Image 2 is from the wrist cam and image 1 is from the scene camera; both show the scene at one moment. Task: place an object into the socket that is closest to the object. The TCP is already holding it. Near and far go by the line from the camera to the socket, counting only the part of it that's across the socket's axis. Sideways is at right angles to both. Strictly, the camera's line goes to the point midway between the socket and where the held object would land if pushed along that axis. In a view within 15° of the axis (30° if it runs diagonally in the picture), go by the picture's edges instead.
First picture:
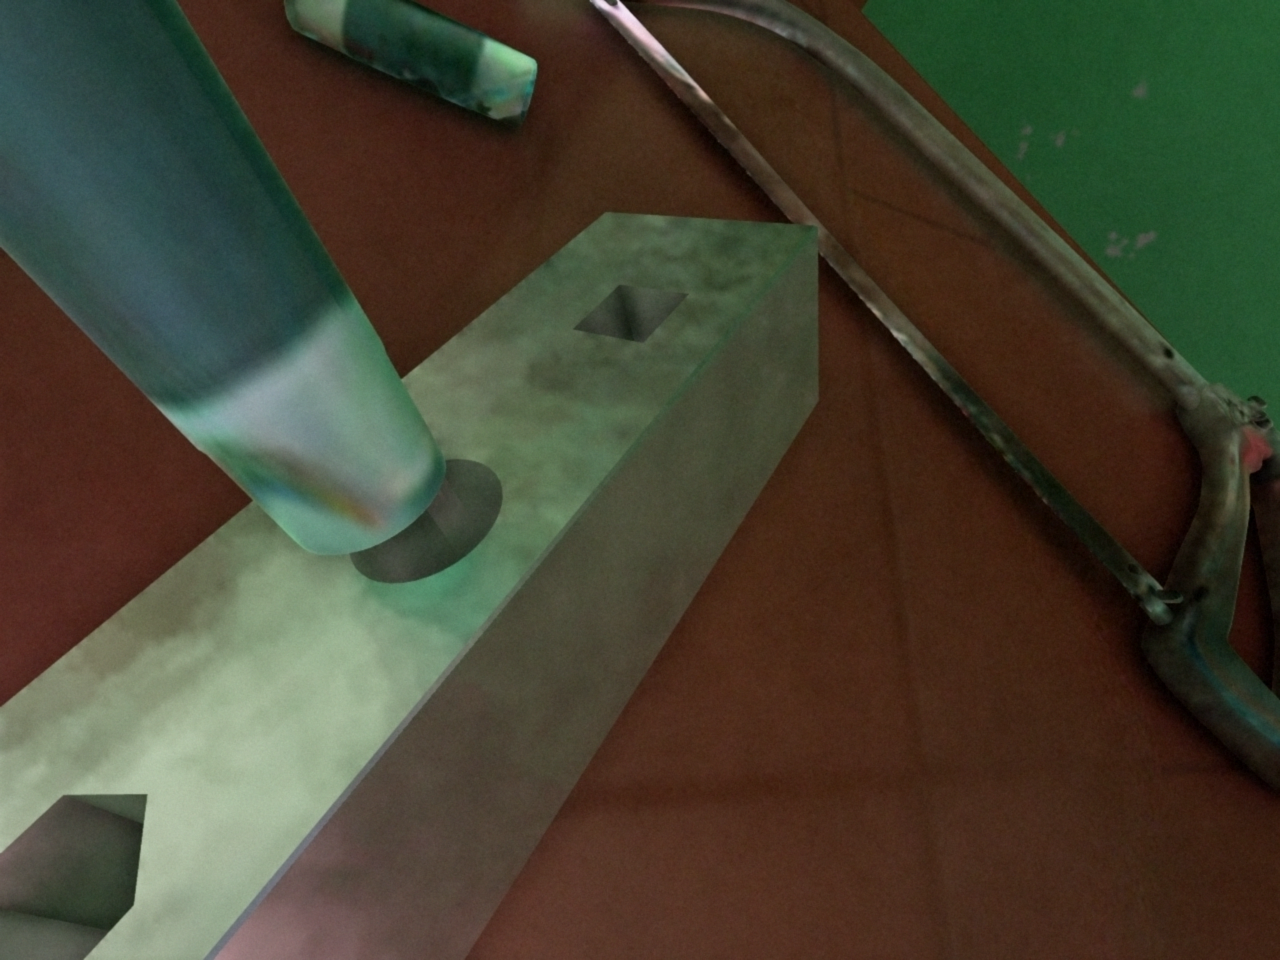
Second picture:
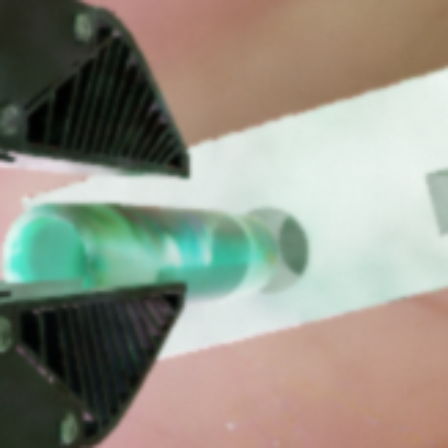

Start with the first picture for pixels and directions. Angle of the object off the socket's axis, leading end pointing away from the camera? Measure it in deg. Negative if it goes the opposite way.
-3

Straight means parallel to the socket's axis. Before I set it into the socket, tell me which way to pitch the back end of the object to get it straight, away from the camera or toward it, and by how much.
Toward the camera by 3°

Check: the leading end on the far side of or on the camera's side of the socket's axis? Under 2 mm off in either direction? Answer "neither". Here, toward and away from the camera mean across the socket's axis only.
neither

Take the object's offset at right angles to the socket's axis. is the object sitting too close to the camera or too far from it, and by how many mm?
too close to the camera, 0.8 mm

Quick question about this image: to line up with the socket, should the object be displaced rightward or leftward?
It should be displaced rightward.

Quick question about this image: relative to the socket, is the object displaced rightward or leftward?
It's displaced leftward.
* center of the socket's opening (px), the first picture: (426, 515)
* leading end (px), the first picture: (374, 496)
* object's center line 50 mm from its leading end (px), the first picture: (1, 10)
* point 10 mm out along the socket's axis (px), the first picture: (390, 465)
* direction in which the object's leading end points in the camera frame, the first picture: [0.23, 0.70, 0.67]
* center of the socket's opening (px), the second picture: (267, 250)
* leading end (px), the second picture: (242, 254)
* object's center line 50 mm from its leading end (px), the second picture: (155, 258)
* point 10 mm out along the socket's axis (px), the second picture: (254, 252)
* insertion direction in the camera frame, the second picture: [0.16, 0.02, 0.99]
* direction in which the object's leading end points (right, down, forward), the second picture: [0.16, 0.07, 0.99]
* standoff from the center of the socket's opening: 0.0078 m
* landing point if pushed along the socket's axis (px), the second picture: (253, 252)
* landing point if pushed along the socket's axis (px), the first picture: (404, 535)
